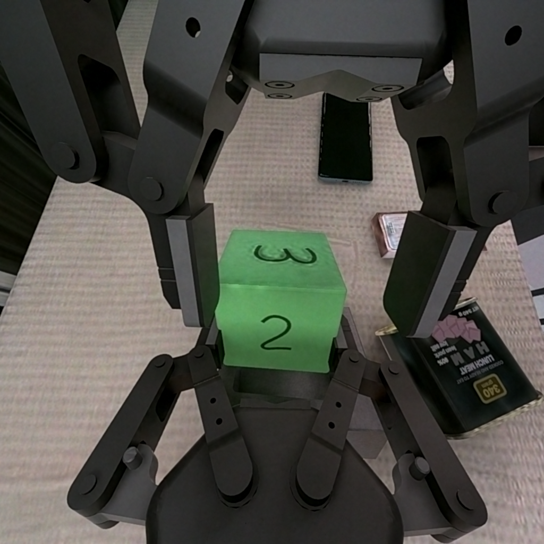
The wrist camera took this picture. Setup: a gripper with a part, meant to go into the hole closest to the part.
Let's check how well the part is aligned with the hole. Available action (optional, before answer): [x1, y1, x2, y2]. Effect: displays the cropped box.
[180, 180, 430, 430]
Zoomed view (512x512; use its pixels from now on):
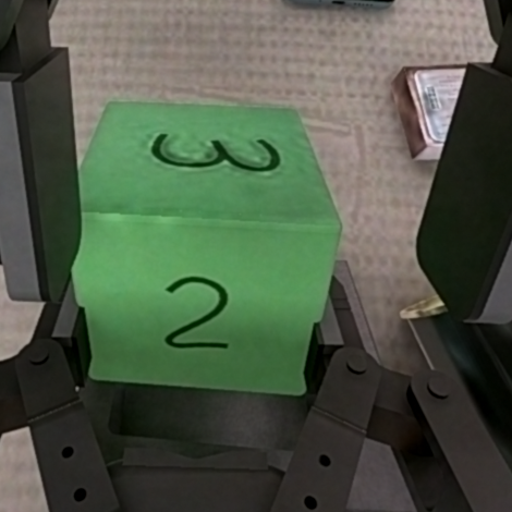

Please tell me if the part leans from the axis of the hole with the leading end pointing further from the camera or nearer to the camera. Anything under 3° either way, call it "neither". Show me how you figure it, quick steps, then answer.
If it were straight, the part would be seen about 43° from end-on
It's seen about 43° from end-on
Its rear end leans 43 - 43 = 0°
So: neither

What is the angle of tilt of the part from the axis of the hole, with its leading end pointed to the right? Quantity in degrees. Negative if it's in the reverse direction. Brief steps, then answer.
Leading end at (196, 306)
50 mm back along its center line: (199, 199)
If it were straight, that would be at (198, 200)
The difference has a component of 0.6 px to the right
At about 3.06 px/mm, that's 0.6 / 3.06 = 0.2 mm
Its rear end leans asin(0.2 / 50) = 0° that way
So: 0

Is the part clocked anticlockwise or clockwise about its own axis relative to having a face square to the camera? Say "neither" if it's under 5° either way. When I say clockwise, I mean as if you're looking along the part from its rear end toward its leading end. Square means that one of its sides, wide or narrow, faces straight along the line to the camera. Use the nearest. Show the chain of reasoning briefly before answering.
Across its leading end, its midline runs from (104, 304) to (289, 309)
Square to the camera, that would run from (104, 304) to (289, 309)
So it's rolled about 0°
So: neither

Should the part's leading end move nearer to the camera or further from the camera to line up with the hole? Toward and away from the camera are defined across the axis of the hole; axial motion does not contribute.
nearer

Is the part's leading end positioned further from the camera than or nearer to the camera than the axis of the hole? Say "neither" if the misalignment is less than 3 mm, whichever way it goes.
further
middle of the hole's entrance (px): (217, 348)
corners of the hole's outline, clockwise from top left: (134, 275), (298, 280), (334, 453), (104, 444)
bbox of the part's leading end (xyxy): [85, 242, 306, 397]
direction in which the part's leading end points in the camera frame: [-0.01, 0.84, 0.54]
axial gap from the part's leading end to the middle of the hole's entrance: 15.7 mm
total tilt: 1°
